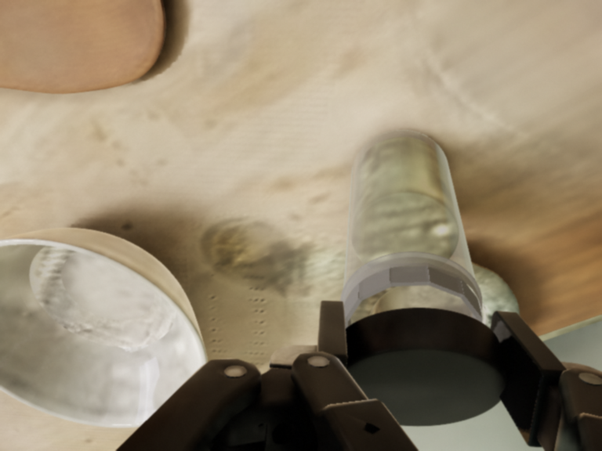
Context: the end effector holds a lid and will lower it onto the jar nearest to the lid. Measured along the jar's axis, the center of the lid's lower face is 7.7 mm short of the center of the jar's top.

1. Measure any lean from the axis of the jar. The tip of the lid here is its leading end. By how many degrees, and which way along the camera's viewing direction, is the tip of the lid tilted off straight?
11.2° toward the camera
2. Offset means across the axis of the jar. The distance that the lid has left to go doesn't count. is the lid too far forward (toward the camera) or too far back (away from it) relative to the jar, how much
too far back, 1 mm
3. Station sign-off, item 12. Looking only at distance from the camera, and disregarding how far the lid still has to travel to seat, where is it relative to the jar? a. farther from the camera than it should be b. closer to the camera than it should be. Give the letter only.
a
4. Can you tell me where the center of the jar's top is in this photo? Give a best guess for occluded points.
(411, 333)
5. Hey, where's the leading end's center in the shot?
(414, 353)
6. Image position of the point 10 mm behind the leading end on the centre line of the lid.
(416, 383)
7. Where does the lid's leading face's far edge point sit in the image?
(418, 390)
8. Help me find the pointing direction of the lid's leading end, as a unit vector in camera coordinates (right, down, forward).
[0.07, -0.73, 0.68]
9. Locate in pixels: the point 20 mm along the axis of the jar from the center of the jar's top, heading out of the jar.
(417, 385)
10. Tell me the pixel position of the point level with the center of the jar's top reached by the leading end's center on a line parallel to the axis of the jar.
(412, 334)
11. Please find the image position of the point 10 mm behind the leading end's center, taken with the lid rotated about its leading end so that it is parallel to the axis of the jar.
(416, 380)
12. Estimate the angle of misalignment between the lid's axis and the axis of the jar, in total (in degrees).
11.2
